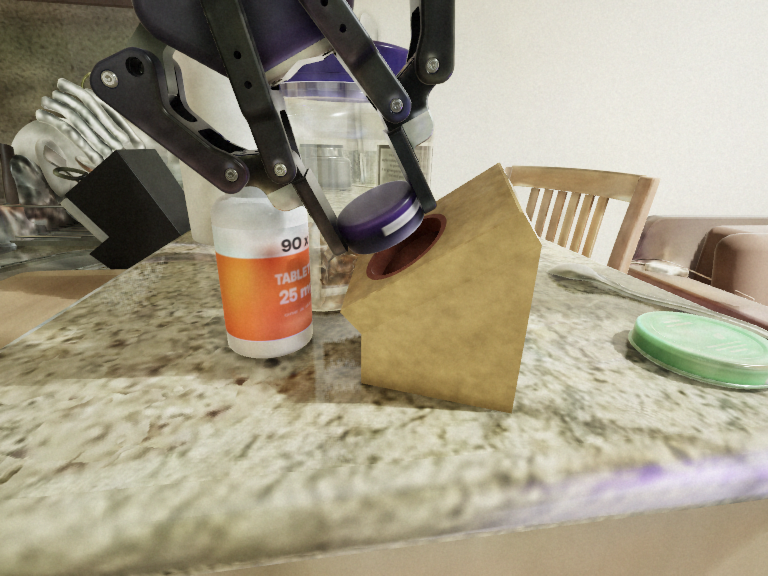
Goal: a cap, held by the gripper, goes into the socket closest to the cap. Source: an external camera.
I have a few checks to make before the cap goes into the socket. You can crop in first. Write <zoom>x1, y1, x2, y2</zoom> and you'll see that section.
<zoom>310, 150, 480, 320</zoom>
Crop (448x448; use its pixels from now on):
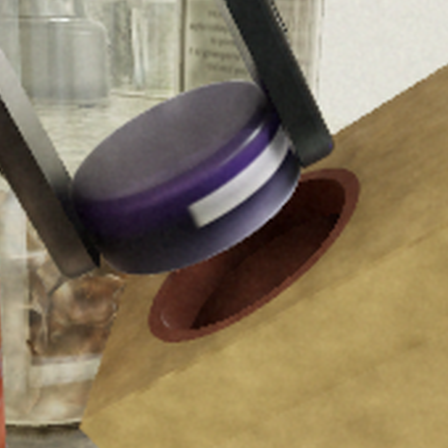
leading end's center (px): [200, 207]
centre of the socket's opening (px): [249, 251]
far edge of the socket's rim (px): [226, 223]
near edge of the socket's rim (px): [277, 287]
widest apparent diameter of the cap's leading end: 220 px
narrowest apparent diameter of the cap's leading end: 92 px
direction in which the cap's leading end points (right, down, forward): [0.43, 0.73, 0.53]
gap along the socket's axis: 13 mm
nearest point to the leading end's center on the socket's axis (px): [209, 199]
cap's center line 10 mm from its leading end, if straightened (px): [167, 165]
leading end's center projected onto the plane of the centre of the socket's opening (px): [241, 260]

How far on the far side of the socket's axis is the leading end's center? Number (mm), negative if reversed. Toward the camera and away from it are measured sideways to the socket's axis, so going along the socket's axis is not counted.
-1

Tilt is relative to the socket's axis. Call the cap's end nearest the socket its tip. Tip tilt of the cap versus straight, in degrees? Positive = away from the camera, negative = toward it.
+7°

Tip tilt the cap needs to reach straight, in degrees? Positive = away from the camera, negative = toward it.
-7°

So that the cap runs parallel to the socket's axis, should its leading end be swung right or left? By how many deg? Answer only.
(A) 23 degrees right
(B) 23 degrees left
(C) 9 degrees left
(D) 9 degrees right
D

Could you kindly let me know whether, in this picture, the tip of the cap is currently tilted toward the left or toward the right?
The tip is tilted toward the left.

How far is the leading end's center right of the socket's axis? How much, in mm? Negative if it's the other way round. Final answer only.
-2
